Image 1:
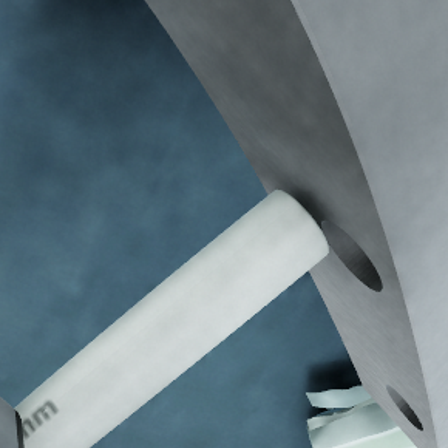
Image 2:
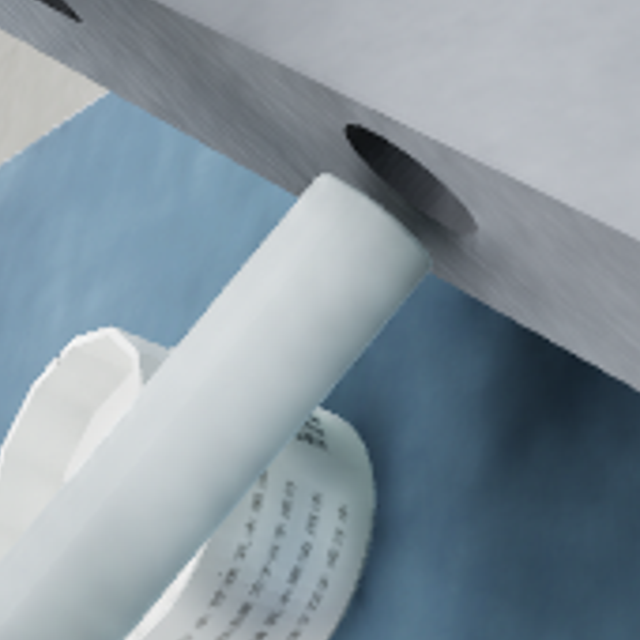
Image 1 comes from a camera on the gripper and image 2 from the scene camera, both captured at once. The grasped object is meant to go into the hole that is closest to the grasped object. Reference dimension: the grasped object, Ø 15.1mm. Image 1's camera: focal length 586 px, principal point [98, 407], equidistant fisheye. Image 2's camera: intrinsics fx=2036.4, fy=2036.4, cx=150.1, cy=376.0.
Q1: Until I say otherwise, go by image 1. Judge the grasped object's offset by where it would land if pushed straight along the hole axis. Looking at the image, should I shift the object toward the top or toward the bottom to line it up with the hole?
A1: Shift it toward the bottom of the image.
